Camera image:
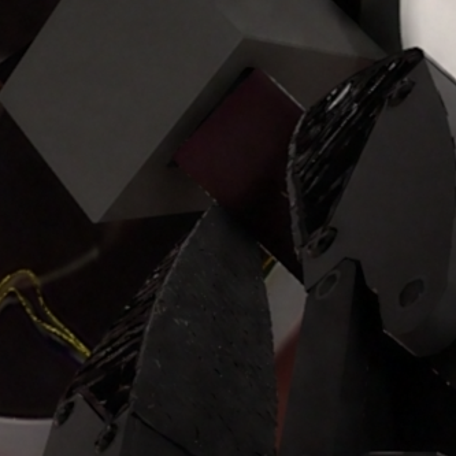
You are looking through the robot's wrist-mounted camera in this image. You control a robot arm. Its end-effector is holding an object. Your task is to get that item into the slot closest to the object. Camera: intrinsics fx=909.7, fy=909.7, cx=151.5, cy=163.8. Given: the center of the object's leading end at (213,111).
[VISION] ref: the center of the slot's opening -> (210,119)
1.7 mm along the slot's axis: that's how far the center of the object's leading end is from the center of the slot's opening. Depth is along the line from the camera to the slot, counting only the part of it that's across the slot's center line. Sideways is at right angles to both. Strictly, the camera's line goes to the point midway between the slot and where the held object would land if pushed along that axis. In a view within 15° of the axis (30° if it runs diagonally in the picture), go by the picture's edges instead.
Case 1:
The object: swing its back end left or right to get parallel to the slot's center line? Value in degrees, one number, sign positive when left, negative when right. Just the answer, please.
3.9
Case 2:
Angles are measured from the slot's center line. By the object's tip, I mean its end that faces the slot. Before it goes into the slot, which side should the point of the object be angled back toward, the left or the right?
It should be angled back toward the right.
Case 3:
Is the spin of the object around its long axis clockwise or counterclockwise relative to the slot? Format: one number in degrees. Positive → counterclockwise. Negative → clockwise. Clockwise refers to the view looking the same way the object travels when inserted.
-13.6
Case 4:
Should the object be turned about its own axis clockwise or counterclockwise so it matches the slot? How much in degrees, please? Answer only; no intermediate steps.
13.6° counterclockwise
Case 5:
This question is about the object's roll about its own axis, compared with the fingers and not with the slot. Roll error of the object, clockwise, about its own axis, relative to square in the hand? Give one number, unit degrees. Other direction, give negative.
10.5
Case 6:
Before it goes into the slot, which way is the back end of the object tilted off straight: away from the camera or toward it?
The back end is tilted 18.2° away from the camera.
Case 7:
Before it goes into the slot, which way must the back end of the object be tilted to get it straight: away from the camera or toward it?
The back end must be tilted 18.2° toward the camera.
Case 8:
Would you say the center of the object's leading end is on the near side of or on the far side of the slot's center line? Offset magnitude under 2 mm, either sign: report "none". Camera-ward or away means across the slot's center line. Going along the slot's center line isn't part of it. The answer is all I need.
near side
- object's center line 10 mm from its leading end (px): (249,145)
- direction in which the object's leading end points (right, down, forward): [-0.71, -0.70, 0.10]
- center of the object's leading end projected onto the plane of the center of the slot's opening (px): (208,105)
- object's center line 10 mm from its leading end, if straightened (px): (244,145)
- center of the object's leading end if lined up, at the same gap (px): (215,124)
